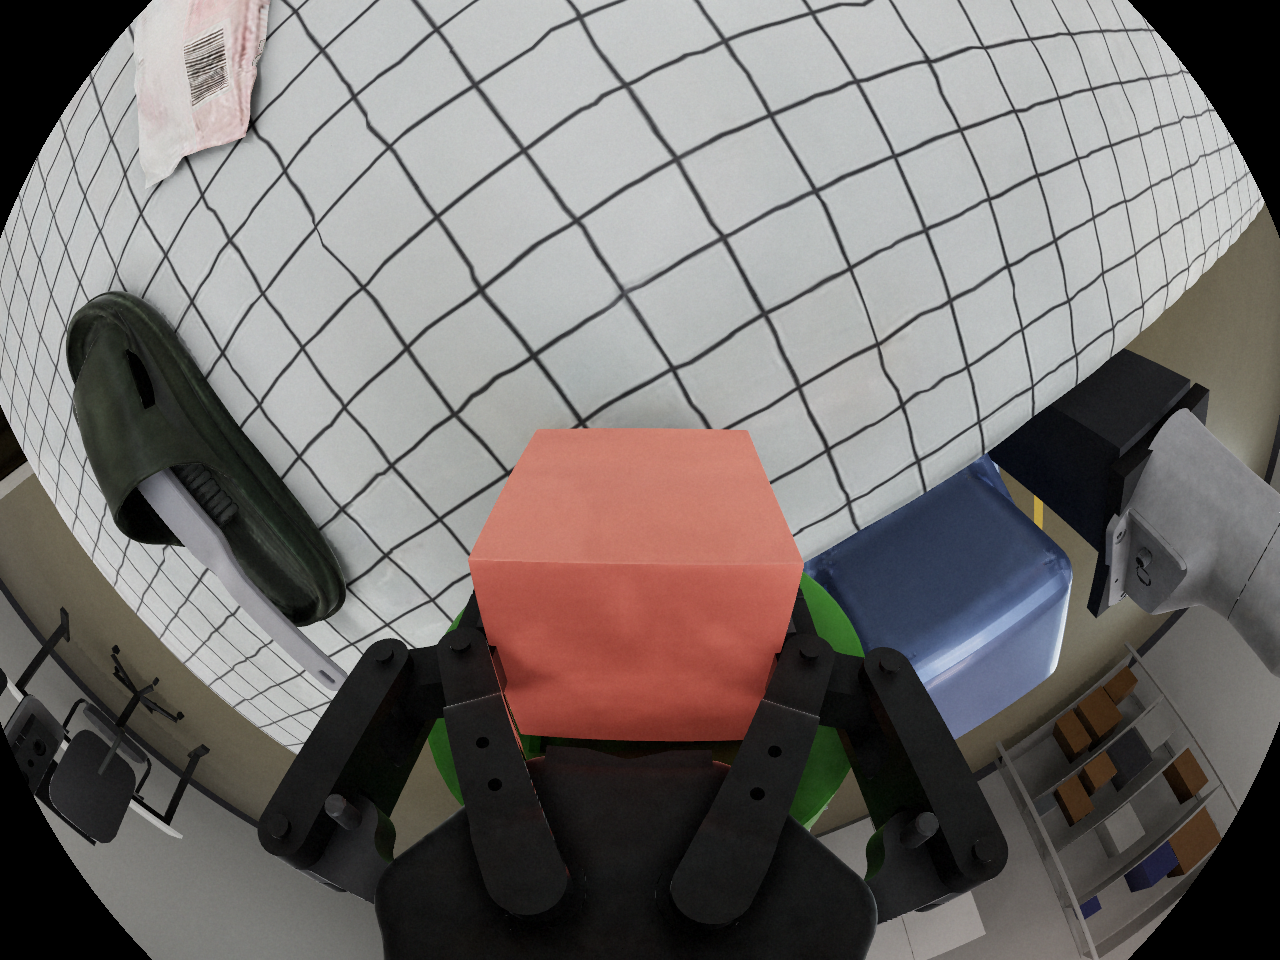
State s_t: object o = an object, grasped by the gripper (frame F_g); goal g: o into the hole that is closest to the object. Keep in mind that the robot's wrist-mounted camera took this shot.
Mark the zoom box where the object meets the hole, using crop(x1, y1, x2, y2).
crop(440, 470, 870, 900)
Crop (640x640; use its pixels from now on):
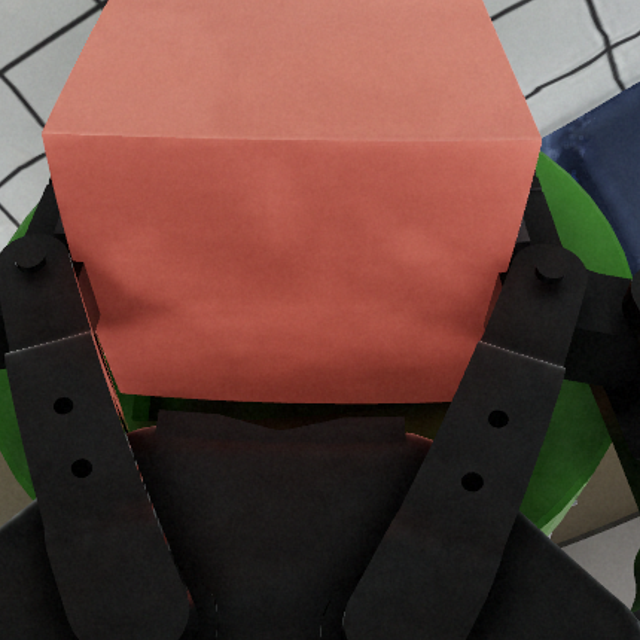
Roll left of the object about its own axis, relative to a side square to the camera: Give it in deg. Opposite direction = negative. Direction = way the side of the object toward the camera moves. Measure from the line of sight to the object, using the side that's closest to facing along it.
3
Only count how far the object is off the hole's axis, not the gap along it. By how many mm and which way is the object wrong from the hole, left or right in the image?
1.4 mm left
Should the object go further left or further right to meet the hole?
right
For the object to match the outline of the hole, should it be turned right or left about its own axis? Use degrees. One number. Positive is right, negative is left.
4
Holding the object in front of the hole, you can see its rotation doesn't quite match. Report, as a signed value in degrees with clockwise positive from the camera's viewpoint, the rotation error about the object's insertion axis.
+4 degrees
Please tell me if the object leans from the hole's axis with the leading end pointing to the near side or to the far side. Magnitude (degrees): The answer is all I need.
0 degrees
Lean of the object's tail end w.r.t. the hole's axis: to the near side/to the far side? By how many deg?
0 degrees
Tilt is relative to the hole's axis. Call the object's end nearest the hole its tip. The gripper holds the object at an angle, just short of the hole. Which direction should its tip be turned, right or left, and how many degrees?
Right, 3 degrees
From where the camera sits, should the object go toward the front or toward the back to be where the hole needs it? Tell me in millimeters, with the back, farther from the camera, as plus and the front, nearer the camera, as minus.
+0.8 mm
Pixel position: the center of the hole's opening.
[302, 278]
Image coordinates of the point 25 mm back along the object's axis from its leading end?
[294, 198]
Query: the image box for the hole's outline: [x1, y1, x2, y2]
[131, 161, 491, 421]
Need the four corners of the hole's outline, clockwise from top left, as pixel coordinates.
[163, 182], [427, 161], [491, 393], [131, 421]
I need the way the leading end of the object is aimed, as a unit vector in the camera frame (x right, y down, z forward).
[0.01, 0.88, 0.48]
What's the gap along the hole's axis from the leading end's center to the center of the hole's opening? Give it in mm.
2.1 mm
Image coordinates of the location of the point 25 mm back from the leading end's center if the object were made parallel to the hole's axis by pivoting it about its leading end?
[287, 199]
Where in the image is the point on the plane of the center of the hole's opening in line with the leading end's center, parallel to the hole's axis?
[296, 281]
